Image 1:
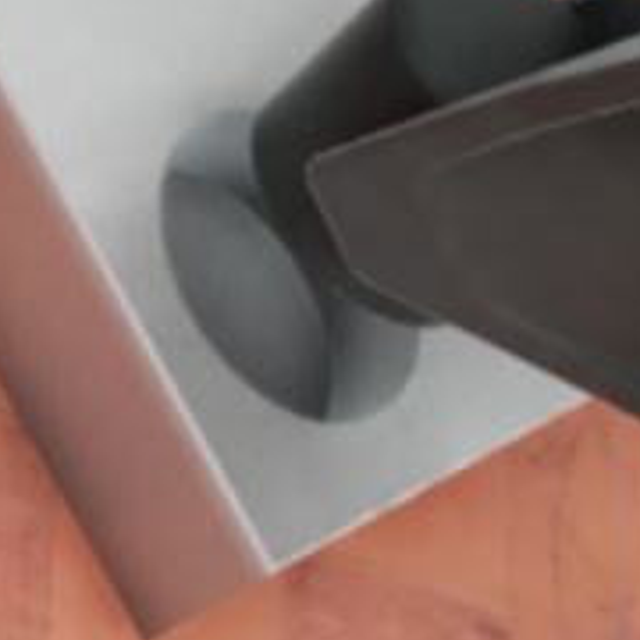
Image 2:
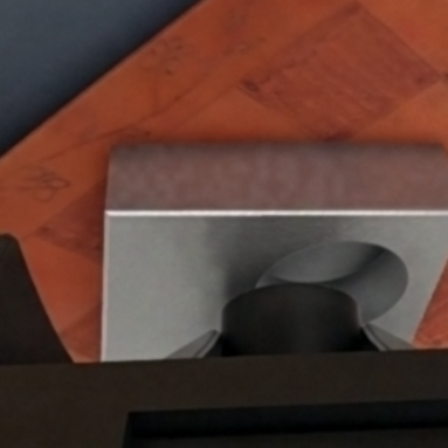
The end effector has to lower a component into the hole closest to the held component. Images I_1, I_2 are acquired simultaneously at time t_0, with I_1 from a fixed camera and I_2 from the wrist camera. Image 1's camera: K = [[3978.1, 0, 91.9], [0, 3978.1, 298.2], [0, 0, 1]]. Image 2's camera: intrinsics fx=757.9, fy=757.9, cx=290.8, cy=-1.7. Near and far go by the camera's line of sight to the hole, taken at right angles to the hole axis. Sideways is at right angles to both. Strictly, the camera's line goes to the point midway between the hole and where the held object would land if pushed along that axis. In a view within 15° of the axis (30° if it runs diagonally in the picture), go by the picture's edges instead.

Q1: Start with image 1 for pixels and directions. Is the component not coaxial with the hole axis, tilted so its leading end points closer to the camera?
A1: Yes
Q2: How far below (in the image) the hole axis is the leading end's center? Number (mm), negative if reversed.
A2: -0.8
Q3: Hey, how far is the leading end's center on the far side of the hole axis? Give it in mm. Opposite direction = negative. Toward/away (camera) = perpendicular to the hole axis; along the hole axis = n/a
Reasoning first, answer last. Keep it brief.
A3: Image 1: leading end at (366, 208), hole at (292, 264)
Image 2: leading end at (290, 312), hole at (331, 290)
Let g be the gap along the axis, d the offset away from image 1's camera, and s the offset downward in image 1
s ≈ -0.8 mm
In image 1 it looks 9.0 mm out along the axis: 0.77 g + 0.64 d = 9.0
In image 2 it looks -9.3 mm across the axis (right is positive): -0.98 d + 0.21 s = -9.3
Solving: g = 3.9 mm, d = 9.3 mm
Final answer: 9.3
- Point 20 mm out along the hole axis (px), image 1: (433, 176)
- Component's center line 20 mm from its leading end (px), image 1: (495, 87)
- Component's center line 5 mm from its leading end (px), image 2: (291, 337)
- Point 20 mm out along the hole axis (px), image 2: (349, 383)
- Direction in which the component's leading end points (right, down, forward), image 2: [-0.04, -0.70, 0.71]
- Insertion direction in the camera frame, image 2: [-0.13, -0.58, 0.80]
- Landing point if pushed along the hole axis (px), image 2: (287, 295)
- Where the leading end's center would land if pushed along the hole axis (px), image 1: (339, 225)
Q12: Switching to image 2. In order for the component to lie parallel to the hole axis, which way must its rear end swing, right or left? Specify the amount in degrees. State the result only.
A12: Right, 6°
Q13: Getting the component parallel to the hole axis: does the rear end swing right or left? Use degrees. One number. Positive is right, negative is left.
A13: 6
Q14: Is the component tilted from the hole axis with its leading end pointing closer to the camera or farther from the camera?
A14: Closer
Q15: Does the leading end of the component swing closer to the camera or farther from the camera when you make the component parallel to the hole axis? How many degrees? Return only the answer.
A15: Farther, 8°
